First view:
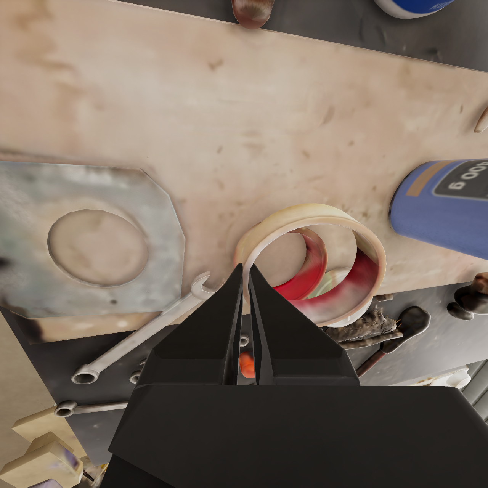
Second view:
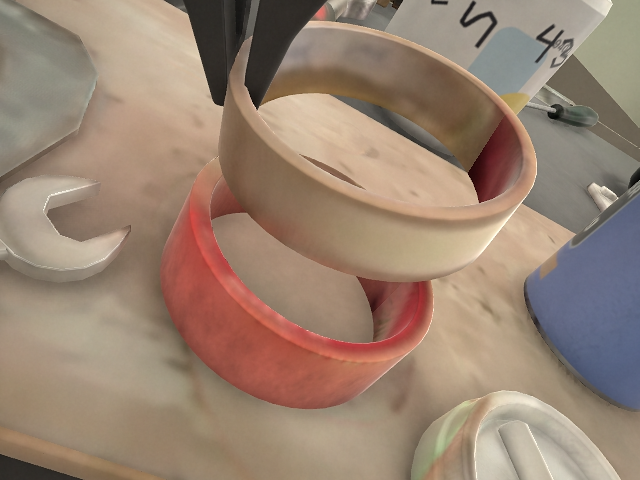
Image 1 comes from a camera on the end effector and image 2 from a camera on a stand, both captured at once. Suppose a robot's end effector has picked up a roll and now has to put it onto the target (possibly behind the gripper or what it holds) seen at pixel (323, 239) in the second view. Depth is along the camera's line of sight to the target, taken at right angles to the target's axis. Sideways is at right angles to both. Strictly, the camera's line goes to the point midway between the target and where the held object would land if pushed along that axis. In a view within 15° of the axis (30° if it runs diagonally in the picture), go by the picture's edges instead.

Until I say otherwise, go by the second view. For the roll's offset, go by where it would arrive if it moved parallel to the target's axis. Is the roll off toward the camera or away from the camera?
away from the camera
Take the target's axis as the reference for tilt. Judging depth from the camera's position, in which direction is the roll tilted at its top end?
Toward the camera's position
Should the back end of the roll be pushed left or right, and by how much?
Right, 10.5°
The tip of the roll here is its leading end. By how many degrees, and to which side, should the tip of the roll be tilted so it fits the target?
10.5° to the left
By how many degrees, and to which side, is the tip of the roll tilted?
10.5° to the right
